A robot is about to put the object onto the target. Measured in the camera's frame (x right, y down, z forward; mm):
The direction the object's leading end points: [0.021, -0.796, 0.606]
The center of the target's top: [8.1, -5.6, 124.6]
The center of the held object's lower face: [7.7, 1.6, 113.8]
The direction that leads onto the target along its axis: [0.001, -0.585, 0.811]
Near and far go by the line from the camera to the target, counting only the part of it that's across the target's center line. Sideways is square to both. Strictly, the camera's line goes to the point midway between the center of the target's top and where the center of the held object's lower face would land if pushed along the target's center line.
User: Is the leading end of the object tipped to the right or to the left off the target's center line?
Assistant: Right
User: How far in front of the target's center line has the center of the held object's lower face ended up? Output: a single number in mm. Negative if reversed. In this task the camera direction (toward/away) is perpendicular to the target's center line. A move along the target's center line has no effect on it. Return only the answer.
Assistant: 0
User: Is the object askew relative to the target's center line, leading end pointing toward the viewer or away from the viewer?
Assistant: Toward
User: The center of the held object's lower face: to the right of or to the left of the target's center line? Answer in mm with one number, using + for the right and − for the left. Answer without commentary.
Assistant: 0
